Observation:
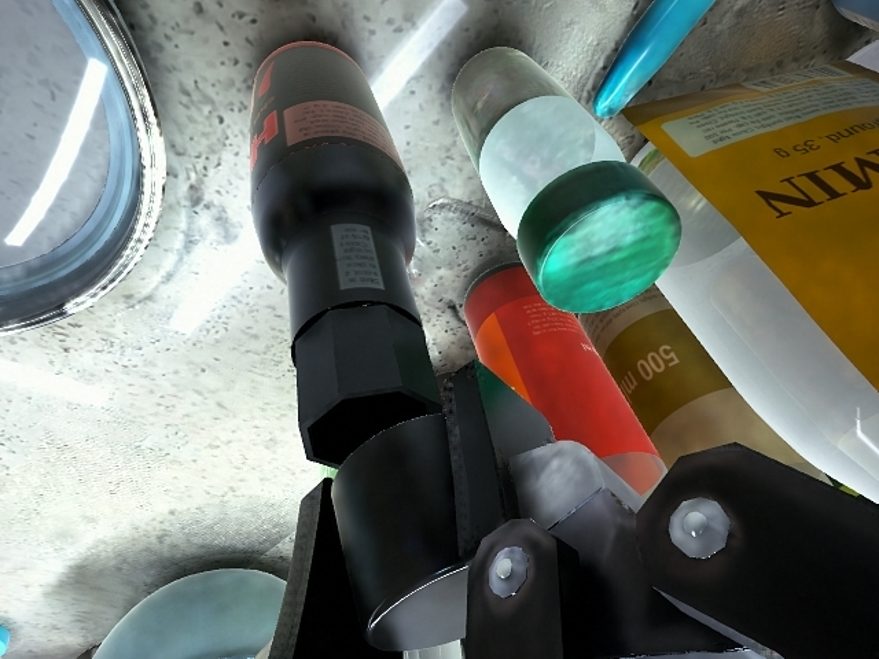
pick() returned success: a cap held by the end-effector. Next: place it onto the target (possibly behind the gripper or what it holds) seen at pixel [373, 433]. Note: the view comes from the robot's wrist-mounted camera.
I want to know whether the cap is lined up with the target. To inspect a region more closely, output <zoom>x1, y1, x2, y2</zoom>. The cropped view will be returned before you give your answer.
<zoom>190, 329, 520, 659</zoom>
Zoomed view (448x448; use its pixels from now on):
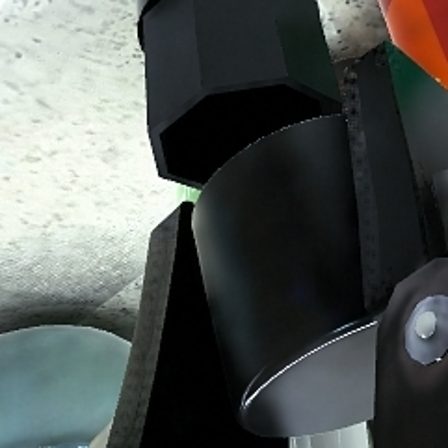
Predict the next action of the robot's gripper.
Tilt the cap's back end 5 degrees left, pivoting on its leading end. Shift the cap 7.4 mm left and 2.8 mm to the near side. Then push it straight on.
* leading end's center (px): (312, 192)
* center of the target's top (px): (249, 141)
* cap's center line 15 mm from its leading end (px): (345, 294)
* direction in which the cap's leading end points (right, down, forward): [-0.30, -0.66, 0.69]
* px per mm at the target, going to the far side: 3.9
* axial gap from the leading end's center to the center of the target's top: 8.7 mm
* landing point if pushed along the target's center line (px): (301, 140)
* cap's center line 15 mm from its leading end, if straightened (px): (335, 299)
